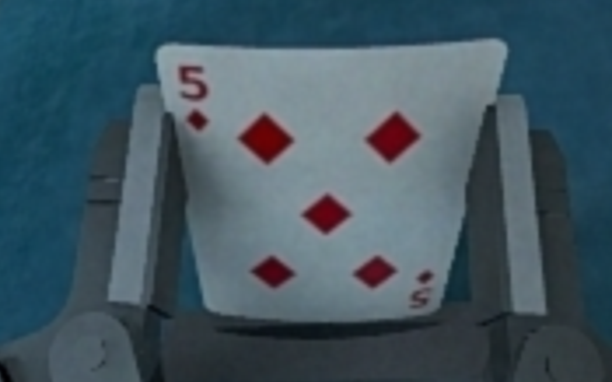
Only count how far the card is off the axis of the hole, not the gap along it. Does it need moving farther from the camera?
No.
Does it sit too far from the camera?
Yes.
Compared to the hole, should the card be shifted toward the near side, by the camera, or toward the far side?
Toward the near side, 2 mm.
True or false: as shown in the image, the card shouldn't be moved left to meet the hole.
True
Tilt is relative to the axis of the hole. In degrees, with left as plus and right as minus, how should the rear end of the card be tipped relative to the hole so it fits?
+4°
